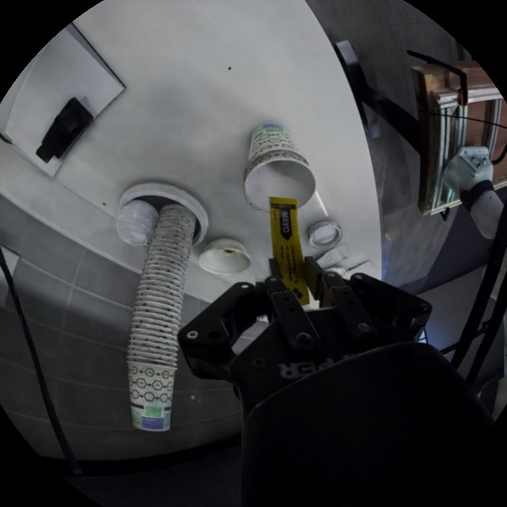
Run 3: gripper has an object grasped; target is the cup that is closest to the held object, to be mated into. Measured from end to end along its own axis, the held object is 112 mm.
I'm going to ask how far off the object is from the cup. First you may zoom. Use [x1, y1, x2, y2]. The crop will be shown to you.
[160, 80, 380, 300]
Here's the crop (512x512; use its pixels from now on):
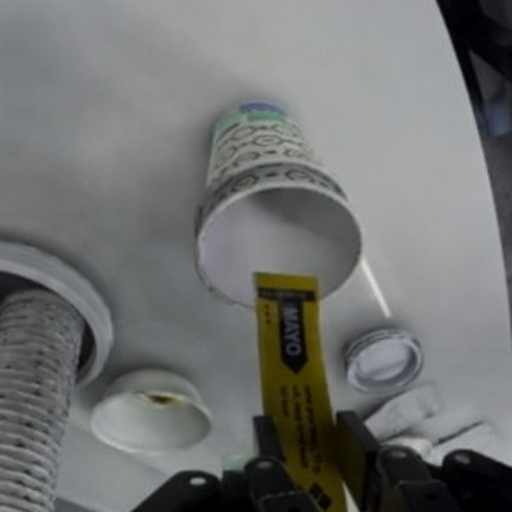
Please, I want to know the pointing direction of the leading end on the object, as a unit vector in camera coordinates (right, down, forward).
[-0.03, -0.92, 0.39]
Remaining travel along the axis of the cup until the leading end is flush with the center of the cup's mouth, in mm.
31.7 mm
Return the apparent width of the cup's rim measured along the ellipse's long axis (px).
162 px
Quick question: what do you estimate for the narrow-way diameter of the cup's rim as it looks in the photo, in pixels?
121 px
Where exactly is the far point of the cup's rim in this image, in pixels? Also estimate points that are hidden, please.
[291, 308]
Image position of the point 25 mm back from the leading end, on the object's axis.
[291, 320]
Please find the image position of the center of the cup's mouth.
[280, 255]
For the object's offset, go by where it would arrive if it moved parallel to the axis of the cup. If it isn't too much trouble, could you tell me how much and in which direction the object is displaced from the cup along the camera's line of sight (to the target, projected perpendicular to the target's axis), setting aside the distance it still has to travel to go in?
16.8 mm toward the camera
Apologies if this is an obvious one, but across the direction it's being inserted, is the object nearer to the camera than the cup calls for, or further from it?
nearer
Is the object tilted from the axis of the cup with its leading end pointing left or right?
right
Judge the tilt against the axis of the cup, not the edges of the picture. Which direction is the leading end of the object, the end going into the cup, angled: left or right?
right
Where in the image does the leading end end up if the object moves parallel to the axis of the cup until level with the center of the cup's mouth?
[276, 230]
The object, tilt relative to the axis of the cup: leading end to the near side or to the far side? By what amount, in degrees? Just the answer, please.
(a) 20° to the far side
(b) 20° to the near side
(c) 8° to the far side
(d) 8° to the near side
d
